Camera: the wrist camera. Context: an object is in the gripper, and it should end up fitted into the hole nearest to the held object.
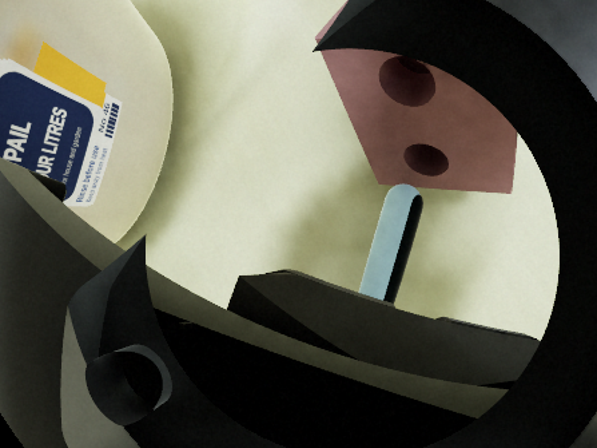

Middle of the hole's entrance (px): x=426, y=160
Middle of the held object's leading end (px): x=408, y=186
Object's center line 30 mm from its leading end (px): x=384, y=266
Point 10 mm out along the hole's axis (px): x=420, y=183
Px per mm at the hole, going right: 2.8
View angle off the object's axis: 65°
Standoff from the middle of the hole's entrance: 8 mm
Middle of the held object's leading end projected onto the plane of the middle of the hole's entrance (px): x=413, y=170
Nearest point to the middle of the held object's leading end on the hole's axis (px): x=421, y=178
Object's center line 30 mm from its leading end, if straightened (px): x=387, y=264
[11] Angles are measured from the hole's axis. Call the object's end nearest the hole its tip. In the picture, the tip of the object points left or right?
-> right
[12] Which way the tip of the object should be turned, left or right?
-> It should be turned to the left.
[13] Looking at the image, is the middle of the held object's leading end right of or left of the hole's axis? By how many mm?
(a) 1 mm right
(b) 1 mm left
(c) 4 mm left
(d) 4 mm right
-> c
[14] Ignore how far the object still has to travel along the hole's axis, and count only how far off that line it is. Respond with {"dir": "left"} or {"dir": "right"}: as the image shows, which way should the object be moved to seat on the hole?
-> {"dir": "right"}
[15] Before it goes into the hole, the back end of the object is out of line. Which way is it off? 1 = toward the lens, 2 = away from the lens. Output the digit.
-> 2
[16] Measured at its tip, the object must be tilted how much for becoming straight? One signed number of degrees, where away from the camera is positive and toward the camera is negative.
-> +8°
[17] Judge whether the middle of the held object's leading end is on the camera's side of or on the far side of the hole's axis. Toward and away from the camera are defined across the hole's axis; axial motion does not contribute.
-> Far side
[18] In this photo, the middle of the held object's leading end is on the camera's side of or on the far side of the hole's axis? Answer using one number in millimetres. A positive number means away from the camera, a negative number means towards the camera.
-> +7
